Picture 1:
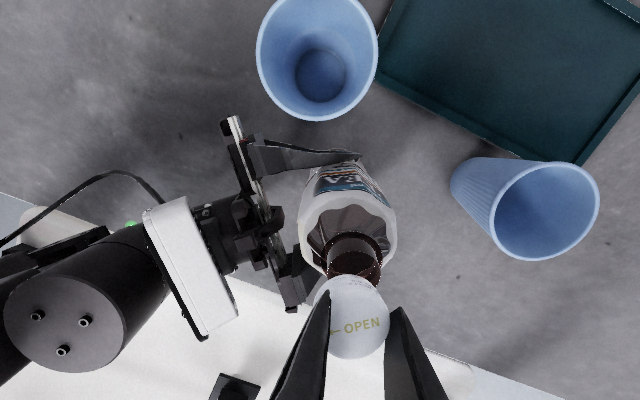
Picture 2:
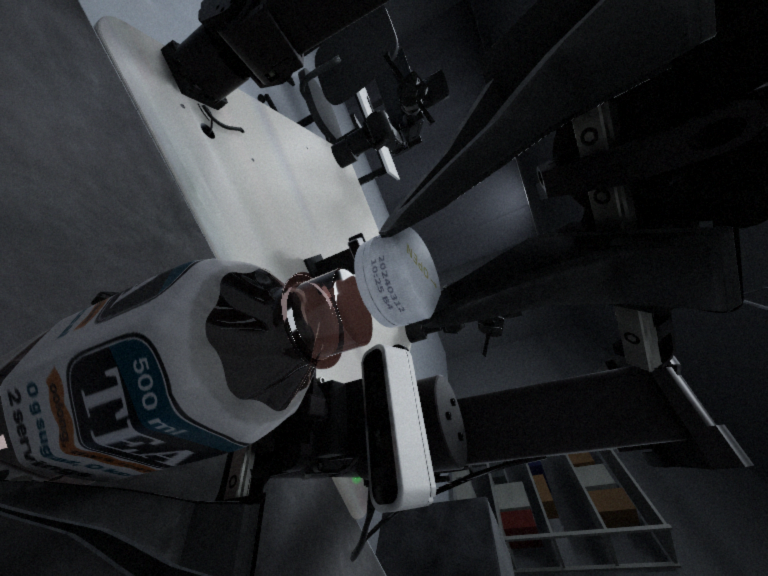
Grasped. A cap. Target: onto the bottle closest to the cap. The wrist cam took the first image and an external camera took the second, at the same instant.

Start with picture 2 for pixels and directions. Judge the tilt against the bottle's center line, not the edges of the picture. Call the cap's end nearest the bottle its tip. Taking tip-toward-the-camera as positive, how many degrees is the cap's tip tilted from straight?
-12 degrees
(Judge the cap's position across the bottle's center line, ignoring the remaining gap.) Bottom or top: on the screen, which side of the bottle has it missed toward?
top
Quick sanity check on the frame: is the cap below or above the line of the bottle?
Above
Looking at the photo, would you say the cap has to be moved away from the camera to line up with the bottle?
No
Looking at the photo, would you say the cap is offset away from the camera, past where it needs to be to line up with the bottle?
Yes
